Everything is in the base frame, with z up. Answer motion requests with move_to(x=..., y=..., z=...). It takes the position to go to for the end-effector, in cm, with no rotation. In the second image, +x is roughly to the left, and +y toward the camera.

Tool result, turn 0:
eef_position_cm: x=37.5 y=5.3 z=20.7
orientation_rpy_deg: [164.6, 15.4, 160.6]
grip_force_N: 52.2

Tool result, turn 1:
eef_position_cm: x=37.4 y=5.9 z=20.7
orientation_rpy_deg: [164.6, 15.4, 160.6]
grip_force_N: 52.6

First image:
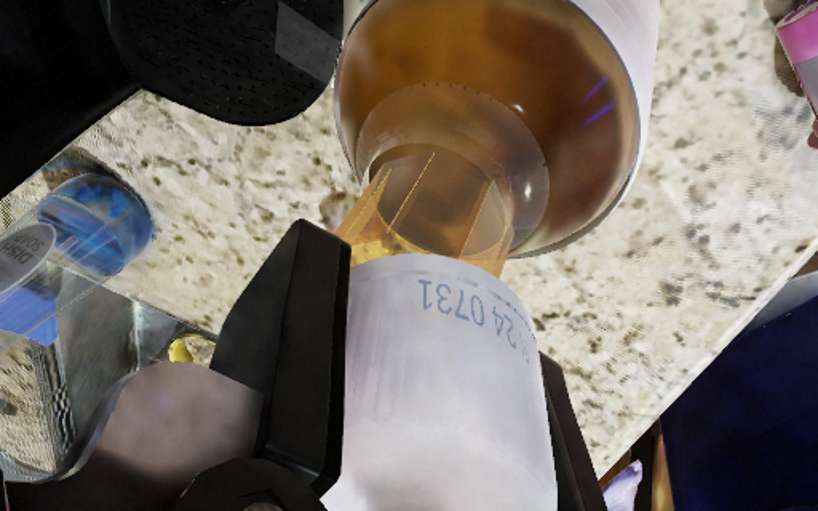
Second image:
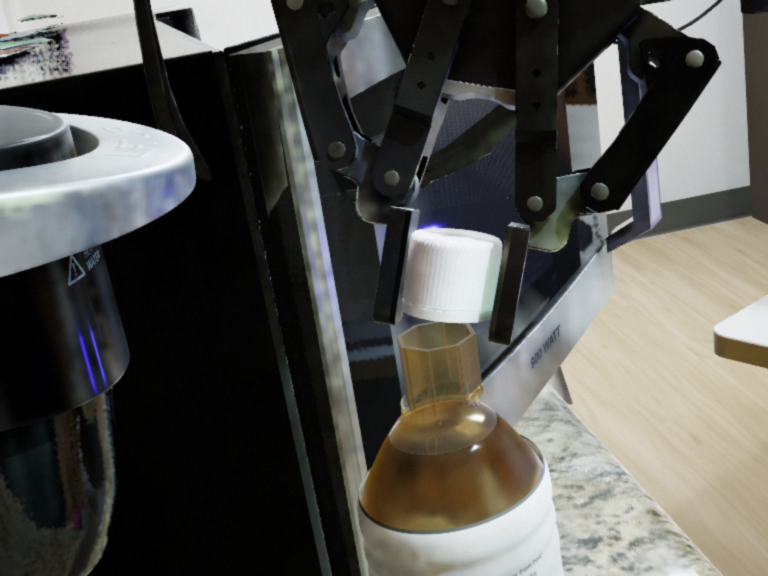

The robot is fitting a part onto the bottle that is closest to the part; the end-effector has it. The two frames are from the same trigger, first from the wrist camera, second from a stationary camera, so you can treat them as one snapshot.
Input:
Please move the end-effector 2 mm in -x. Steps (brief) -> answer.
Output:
Now at x=37.4 y=5.9 z=20.7
Move by x=-0.2 y=0.0 z=0.0
x: 37.4 - 0.2 = 37.2
y: 5.9 + 0.0 = 5.9
z: 20.7 + 0.0 = 20.7
Final answer: move_to(x=37.2, y=5.9, z=20.7)
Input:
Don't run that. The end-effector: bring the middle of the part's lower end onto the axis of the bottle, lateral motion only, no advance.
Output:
move_to(x=37.9, y=6.0, z=20.7)
